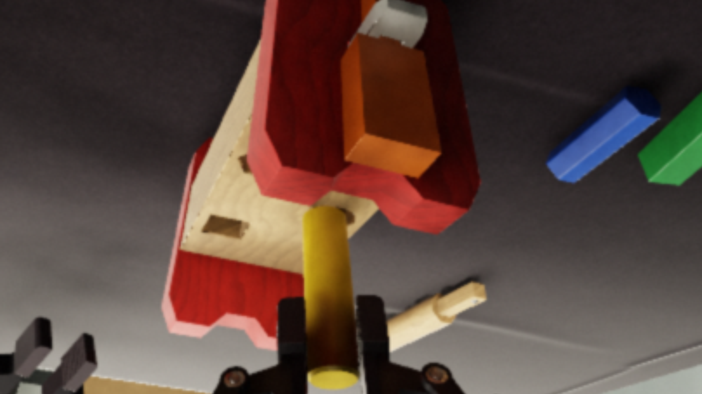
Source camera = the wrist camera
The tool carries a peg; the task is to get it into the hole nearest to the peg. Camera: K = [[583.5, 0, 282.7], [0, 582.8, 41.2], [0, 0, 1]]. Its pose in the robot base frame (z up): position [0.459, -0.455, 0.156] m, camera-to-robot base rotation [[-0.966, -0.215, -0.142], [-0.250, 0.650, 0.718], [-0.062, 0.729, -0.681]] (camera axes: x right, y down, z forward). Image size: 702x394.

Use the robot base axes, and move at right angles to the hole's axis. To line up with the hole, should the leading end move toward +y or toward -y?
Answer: +y
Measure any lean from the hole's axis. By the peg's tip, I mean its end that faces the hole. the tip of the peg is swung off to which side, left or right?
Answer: left
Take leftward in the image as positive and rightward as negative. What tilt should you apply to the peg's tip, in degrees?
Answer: -4°
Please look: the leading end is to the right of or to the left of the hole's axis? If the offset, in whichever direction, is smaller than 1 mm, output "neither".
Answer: left
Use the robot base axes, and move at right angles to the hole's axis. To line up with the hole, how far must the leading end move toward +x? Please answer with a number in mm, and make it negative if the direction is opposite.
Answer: -4
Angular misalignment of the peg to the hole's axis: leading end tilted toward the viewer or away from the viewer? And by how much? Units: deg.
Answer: away, 7°
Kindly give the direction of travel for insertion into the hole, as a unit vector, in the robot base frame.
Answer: [0.00, 0.00, -1.00]
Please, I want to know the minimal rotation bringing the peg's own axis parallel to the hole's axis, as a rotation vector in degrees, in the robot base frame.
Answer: [-8, 1, 0]
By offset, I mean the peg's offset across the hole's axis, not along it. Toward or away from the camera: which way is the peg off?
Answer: Toward the camera
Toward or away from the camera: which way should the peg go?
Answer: Away from the camera
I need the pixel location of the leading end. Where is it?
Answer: x=324, y=216
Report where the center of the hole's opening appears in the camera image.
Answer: x=333, y=218
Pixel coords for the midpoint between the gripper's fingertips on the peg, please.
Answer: x=330, y=322
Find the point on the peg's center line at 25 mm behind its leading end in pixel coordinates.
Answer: x=328, y=283
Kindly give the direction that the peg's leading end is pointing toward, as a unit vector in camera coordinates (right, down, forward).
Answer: [0.00, -0.64, 0.77]
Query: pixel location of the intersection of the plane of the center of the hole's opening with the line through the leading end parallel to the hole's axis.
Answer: x=324, y=212
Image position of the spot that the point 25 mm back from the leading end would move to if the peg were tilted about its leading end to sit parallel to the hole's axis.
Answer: x=323, y=287
